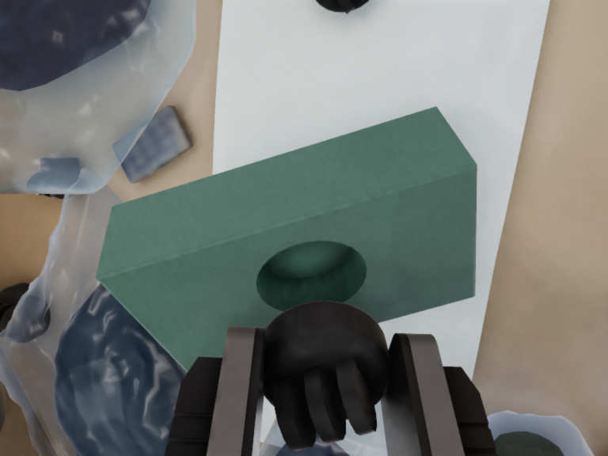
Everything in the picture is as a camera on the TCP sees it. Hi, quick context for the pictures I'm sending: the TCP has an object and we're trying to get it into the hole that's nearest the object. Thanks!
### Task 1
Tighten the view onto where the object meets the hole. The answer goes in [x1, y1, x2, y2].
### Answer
[100, 86, 470, 456]
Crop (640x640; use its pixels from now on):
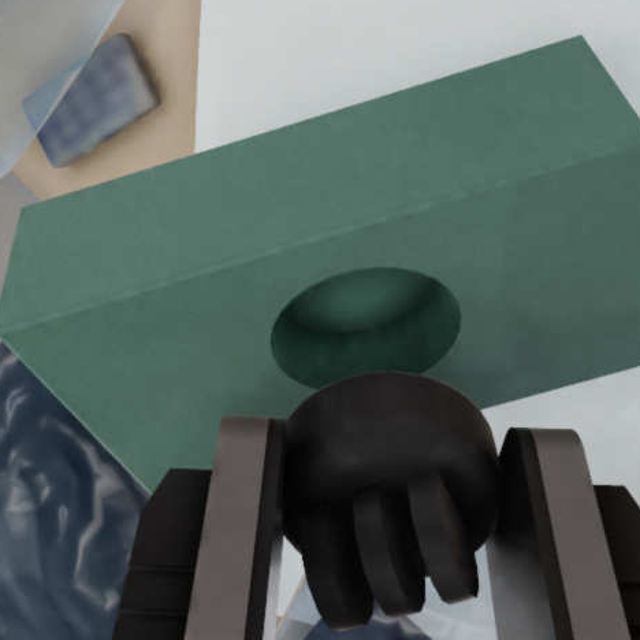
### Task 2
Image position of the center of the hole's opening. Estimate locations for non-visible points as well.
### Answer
x=366, y=335
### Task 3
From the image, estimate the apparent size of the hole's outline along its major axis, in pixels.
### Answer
193 px
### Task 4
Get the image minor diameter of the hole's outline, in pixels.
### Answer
122 px
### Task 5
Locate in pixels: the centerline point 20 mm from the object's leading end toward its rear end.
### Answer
x=392, y=596
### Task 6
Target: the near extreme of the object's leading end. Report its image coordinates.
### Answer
x=371, y=368
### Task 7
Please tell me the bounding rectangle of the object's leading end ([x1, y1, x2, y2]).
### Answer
[278, 368, 494, 524]
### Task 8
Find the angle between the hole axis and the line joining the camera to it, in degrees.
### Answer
51 degrees
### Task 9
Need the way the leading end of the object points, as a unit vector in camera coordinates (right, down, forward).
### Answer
[0.00, -0.52, 0.86]
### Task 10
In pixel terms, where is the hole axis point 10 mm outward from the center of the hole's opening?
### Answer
x=378, y=392
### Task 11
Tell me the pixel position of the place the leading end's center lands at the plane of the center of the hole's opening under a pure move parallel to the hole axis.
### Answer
x=361, y=329
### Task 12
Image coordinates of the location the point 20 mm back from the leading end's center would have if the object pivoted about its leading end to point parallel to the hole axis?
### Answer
x=418, y=616
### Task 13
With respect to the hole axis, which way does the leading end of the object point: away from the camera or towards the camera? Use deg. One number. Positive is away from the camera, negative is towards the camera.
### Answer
14
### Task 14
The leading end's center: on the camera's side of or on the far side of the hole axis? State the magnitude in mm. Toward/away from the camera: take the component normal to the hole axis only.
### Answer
Camera's side, 1.6 mm
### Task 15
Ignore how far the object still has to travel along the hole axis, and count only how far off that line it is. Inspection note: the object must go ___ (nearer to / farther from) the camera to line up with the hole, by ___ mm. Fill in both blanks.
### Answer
Farther from, 1.6 mm
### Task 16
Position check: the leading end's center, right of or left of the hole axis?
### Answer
Left
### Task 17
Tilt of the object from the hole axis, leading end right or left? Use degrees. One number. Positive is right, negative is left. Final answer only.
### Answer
6
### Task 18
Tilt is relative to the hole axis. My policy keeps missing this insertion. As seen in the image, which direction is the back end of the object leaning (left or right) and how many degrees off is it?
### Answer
Left, 6 degrees
